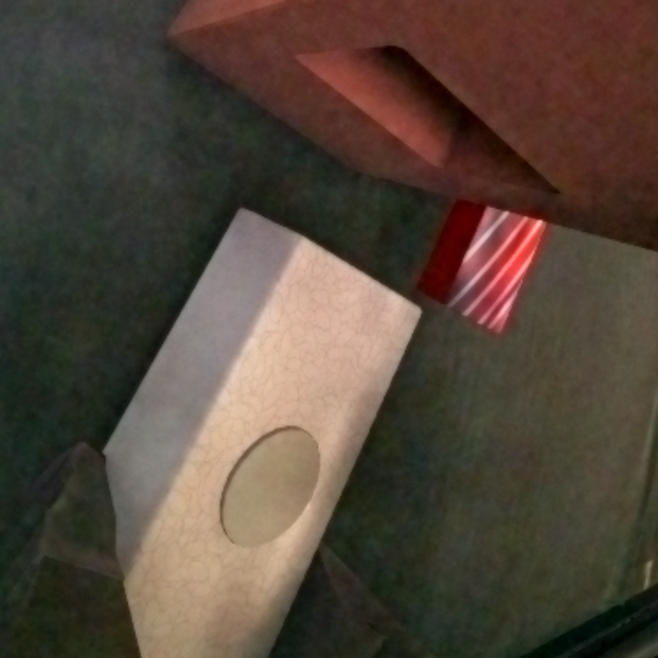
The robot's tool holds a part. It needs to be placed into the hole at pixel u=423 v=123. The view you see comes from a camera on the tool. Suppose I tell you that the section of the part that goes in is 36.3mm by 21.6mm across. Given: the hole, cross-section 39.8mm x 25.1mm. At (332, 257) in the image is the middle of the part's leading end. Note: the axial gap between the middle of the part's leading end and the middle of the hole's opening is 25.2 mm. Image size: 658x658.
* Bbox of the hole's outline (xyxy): [291, 44, 563, 195]
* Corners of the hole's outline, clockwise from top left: (291, 55), (399, 44), (563, 195), (437, 168)
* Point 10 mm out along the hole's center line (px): (396, 179)
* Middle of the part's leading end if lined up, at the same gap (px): (351, 269)
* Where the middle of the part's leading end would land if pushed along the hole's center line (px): (388, 146)
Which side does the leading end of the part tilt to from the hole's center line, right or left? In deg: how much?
0 degrees
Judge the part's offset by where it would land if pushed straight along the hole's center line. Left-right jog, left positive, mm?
-4 mm
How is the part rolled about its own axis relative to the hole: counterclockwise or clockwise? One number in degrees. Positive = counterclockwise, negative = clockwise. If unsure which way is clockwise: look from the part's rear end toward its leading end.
-4
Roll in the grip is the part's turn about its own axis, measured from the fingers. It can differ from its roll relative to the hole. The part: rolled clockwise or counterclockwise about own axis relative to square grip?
Clockwise
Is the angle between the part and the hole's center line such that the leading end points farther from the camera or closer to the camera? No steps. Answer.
Farther
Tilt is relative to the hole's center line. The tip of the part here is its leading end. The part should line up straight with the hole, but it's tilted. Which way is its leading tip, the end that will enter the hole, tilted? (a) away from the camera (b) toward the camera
a
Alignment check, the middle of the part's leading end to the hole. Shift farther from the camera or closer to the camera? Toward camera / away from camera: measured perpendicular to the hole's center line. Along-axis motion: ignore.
Closer
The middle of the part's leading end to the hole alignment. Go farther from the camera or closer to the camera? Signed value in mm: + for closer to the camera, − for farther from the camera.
23
